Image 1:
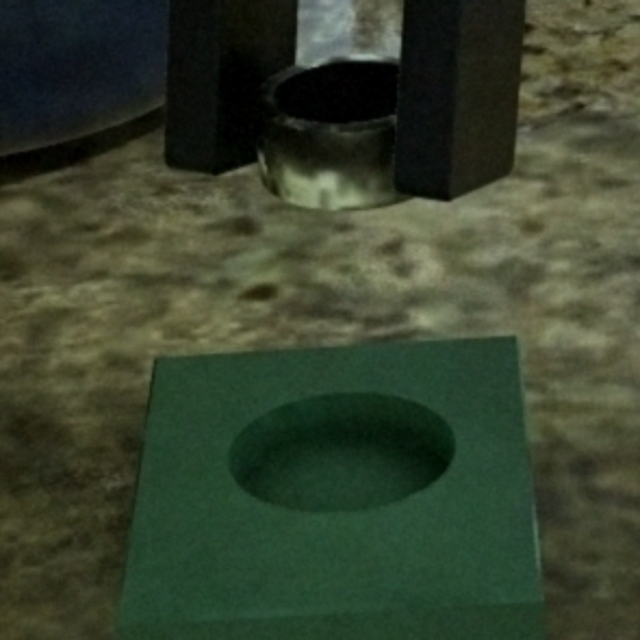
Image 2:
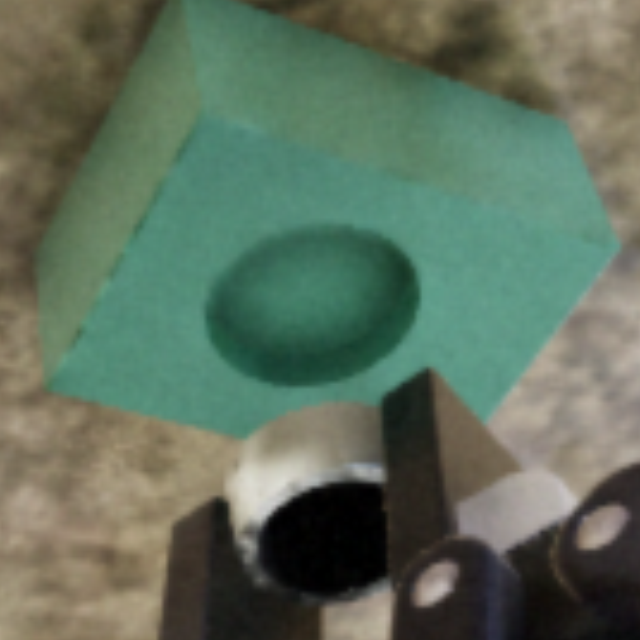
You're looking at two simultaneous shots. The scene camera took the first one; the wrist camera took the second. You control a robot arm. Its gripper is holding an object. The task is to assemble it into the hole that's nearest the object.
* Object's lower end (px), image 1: [354, 171]
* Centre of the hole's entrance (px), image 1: [341, 450]
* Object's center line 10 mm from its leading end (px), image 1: [349, 97]
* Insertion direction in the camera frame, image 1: [0.07, 0.86, 0.50]
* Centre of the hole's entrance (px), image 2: [313, 308]
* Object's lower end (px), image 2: [326, 471]
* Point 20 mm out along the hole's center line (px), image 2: [337, 411]
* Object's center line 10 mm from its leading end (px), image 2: [339, 534]
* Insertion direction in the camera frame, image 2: [-0.18, -0.67, 0.72]
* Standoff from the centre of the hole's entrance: 37 mm
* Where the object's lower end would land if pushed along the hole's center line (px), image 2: [282, 272]
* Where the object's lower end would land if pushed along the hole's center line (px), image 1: [375, 420]

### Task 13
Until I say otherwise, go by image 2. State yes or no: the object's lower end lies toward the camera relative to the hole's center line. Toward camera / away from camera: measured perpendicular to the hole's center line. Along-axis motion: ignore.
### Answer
Yes

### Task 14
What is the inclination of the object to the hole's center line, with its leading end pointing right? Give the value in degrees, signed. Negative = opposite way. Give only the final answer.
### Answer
0
